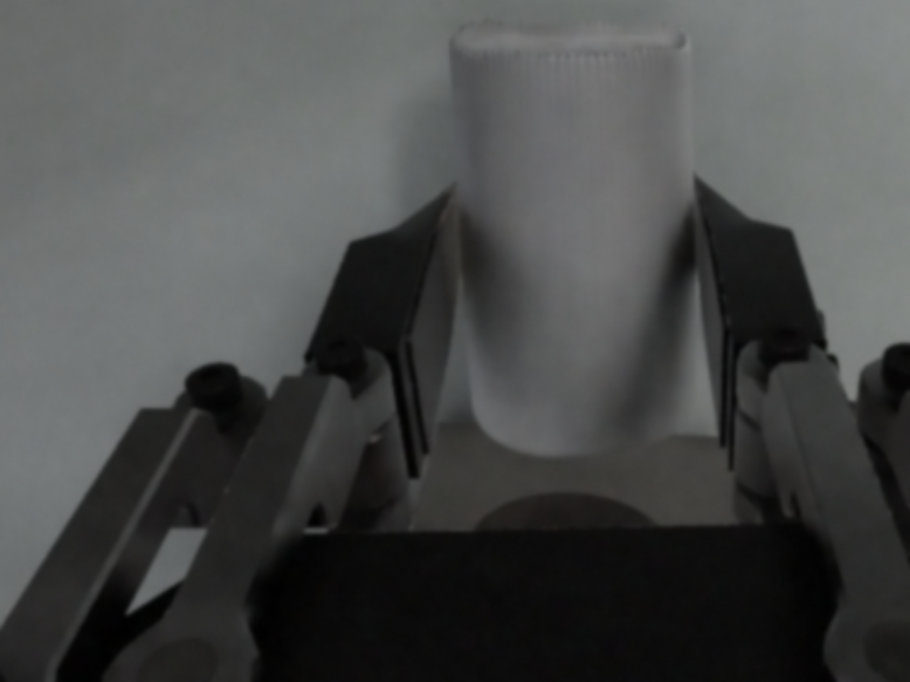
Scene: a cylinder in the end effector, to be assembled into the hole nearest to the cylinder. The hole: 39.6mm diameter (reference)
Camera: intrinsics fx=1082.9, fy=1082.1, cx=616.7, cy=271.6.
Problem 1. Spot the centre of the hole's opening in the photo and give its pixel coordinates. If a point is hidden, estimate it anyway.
(571, 552)

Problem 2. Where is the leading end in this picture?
(584, 408)

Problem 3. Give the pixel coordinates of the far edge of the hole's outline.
(575, 492)

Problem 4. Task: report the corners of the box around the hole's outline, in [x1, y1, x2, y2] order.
[464, 492, 676, 625]

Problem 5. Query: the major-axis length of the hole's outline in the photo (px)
212

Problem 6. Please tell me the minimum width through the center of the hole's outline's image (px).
132

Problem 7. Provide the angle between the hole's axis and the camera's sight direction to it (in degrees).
54

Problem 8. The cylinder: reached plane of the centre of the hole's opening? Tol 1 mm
No

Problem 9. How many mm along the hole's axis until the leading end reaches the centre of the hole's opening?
30.8 mm

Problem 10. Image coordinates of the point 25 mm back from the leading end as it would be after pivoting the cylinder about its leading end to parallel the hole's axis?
(594, 272)

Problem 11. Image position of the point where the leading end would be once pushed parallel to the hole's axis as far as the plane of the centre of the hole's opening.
(572, 559)

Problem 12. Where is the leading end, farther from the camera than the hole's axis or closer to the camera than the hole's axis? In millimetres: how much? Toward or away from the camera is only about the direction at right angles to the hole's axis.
2.0 mm closer

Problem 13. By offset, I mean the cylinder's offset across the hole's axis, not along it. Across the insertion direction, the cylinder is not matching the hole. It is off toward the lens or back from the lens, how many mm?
Toward the lens, 2.0 mm.

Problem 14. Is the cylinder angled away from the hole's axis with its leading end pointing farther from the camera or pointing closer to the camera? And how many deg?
1 deg closer

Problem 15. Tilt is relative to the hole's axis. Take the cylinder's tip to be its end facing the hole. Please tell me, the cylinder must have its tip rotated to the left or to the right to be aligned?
To the left.

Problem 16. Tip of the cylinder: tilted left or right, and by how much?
Right by 6°
